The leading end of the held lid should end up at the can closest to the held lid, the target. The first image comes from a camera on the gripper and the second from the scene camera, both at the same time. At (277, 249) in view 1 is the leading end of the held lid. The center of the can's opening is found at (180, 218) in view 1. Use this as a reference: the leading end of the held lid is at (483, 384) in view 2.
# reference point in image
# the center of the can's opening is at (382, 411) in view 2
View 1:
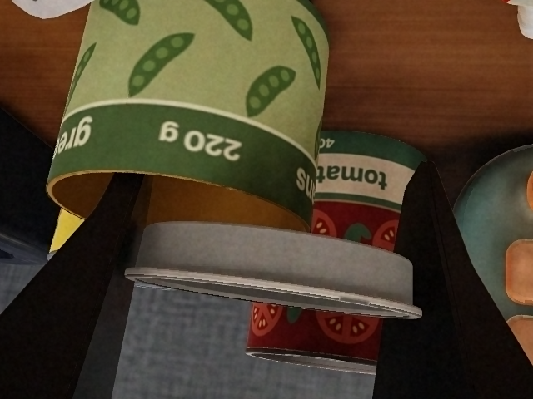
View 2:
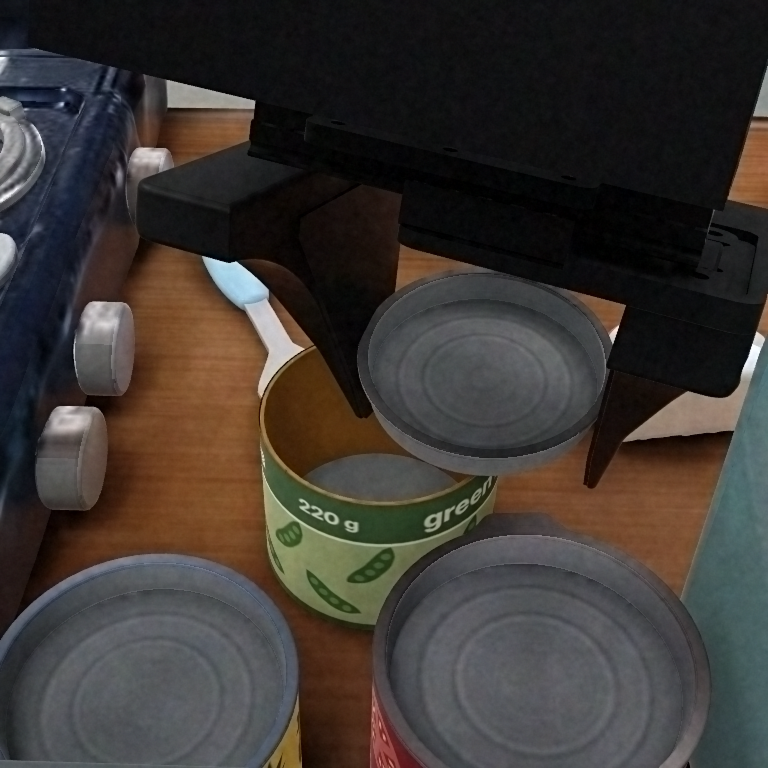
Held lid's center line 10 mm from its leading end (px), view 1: (271, 294)
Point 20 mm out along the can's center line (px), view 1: (165, 300)
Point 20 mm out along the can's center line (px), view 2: (383, 353)
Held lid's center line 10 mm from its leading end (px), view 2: (485, 357)
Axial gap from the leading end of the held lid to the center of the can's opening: 7 mm
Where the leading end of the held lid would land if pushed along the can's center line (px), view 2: (481, 402)
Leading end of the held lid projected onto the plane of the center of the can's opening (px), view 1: (280, 220)

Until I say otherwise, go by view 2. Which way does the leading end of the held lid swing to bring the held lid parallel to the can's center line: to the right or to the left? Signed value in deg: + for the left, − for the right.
1

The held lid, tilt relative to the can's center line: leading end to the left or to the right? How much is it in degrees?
Right, 1°

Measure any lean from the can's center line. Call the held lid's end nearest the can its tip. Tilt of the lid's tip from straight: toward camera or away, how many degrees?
Away, 5°

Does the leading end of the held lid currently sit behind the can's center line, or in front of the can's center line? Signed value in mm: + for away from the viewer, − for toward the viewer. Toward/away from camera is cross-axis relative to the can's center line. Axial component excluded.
6

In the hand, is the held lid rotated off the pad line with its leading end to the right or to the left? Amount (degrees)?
0°

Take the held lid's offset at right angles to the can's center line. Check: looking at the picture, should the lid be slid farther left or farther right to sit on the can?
Farther left

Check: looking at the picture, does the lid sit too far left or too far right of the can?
Too far right
